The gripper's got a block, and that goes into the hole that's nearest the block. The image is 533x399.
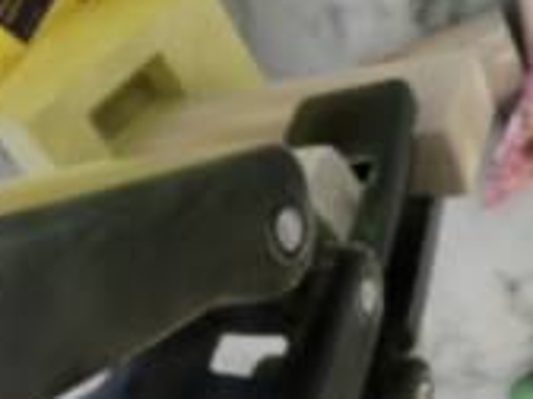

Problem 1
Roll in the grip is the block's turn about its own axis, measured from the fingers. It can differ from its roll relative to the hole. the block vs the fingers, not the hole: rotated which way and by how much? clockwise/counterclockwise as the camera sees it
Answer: clockwise, 4°
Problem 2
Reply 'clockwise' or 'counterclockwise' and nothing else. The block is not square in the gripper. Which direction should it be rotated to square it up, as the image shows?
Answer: counterclockwise
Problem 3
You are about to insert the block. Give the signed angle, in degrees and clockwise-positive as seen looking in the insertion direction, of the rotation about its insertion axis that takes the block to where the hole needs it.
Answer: -3°
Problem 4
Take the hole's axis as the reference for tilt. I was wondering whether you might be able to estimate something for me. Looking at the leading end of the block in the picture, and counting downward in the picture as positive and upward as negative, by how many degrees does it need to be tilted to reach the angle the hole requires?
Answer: -12°
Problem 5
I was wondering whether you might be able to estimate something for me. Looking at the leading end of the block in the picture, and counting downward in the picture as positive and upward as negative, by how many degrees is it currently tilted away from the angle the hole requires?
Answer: +12°
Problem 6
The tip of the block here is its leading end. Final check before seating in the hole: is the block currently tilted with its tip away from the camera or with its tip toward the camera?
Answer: It is tilted with its tip 10° toward the camera.
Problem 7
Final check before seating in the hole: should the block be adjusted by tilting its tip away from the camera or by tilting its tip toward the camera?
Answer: It should be adjusted by tilting its tip 10° away from the camera.
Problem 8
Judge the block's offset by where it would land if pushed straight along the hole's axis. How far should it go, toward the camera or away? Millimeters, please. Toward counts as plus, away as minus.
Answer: +6.3 mm
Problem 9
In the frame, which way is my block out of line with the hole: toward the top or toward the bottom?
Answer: bottom
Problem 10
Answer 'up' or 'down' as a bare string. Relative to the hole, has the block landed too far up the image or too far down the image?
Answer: down
